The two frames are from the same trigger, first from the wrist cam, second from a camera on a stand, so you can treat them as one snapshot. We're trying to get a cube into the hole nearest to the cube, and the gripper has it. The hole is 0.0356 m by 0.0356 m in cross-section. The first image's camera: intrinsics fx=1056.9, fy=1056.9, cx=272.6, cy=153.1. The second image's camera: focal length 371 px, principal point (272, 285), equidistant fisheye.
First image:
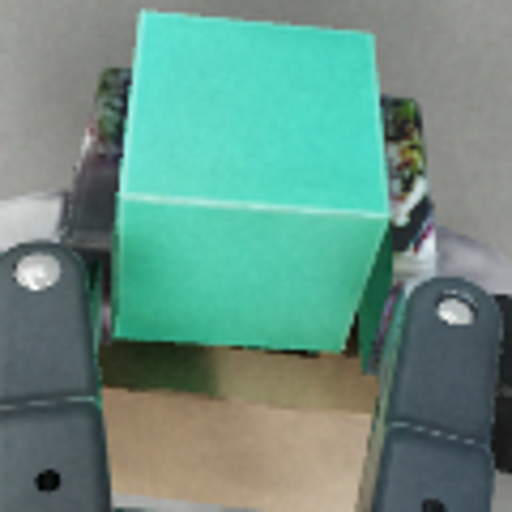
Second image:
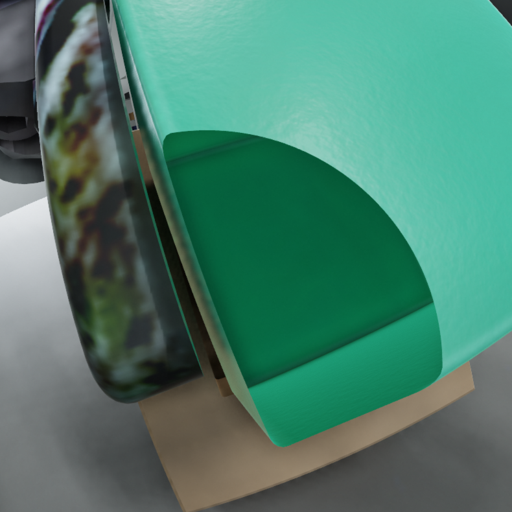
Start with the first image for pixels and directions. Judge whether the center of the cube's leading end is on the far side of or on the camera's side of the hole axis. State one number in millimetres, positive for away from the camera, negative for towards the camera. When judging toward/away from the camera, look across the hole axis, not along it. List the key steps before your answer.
The first image: leading end at (231, 252), hole at (229, 259)
The second image: leading end at (299, 232), hole at (296, 252)
Let g be the gap along the axis, d the offset away from the first image's camera, and s the offset to the right in the first image
s ≈ 0.1 mm
In the first image it looks 1.3 mm out along the axis: 0.66 g + 0.75 d = 1.3
In the second image it looks -2.0 mm across the axis (down is positive): 0.94 d - 0.34 s = -2.0
Solving: g = 4.3 mm, d = -2.1 mm
Answer: -2.1
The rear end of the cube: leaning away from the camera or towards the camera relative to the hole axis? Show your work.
Leading end at (231, 252)
30 mm back along its center line: (253, 130)
If it were straight, that would be at (255, 113)
The difference has a component of 16.0 px towards the camera
At about 4.59 px/mm, that's 16.0 / 4.59 = 3.5 mm
Its rear end leans asin(3.5 / 30) = 7° that way, so its leading end points away from the camera
Answer: Towards
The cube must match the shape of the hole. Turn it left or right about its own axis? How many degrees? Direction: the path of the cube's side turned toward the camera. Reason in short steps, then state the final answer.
Across its leading end, its midline runs from (123, 244) to (337, 260)
Matched to the hole, that would run from (124, 238) to (337, 266)
So it's rolled about 4° right
Answer: Left, 4°
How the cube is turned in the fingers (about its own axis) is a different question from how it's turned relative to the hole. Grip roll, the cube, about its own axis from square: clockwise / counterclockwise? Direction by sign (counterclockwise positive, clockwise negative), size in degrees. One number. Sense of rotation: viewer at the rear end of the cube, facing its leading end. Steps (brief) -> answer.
Across its leading end, its midline runs from (123, 244) to (337, 260)
Square in the fingers, that would run from (123, 241) to (337, 262)
So it's rolled about 2° counterclockwise
Answer: +2
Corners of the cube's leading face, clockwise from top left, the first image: (132, 161), (333, 177), (342, 354), (113, 339)
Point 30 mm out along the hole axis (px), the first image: (252, 126)
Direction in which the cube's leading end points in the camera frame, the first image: [-0.13, 0.64, 0.75]
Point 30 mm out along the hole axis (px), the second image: (392, 187)
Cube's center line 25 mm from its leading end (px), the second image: (367, 137)
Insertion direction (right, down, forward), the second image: [-0.20, 0.09, 0.97]
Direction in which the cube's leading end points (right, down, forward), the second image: [-0.17, 0.21, 0.96]
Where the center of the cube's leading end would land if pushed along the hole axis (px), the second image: (292, 239)
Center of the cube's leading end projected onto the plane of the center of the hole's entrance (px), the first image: (228, 269)
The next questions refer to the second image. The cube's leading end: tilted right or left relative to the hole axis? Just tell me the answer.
Right
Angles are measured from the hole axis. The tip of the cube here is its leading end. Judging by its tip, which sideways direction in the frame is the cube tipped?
Right
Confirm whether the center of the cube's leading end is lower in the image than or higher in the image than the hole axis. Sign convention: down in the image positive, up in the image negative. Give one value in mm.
-2.0
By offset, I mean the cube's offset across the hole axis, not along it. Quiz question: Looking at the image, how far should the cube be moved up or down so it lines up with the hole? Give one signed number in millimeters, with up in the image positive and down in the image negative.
-2.0 mm
